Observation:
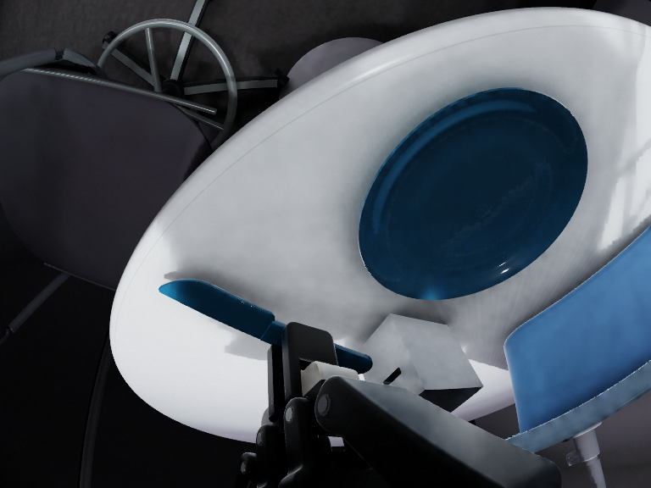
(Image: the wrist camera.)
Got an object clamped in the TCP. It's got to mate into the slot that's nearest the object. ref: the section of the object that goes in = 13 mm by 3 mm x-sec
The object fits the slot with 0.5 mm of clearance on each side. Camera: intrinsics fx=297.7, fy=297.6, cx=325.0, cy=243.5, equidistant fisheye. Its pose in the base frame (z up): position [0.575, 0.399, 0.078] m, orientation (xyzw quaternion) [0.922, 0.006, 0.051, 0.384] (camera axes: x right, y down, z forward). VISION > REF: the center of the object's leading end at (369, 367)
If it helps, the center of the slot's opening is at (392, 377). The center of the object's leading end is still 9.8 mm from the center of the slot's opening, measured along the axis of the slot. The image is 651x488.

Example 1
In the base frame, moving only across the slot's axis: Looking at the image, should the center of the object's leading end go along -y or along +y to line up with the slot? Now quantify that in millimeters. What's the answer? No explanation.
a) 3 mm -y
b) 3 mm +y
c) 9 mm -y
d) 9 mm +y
b
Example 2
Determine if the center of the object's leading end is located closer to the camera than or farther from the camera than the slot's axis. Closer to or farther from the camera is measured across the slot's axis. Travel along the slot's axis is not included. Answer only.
farther
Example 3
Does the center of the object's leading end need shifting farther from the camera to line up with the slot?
no
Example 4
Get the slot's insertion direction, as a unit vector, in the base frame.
[0.89, -0.45, 0.00]
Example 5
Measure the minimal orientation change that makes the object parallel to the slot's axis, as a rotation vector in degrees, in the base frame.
[5, 10, 2]
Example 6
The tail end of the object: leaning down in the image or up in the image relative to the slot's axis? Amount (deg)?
11° up
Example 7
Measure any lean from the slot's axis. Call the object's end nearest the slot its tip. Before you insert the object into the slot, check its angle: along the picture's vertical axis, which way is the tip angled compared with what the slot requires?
Down
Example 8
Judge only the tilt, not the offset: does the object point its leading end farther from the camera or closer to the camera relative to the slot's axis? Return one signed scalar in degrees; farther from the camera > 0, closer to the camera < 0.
-3
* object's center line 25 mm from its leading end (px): (326, 353)
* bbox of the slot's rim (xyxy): [382, 366, 401, 388]
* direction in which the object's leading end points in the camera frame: [0.85, 0.45, 0.28]
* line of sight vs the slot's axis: 48°
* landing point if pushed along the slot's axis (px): (384, 369)
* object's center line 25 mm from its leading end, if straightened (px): (325, 363)
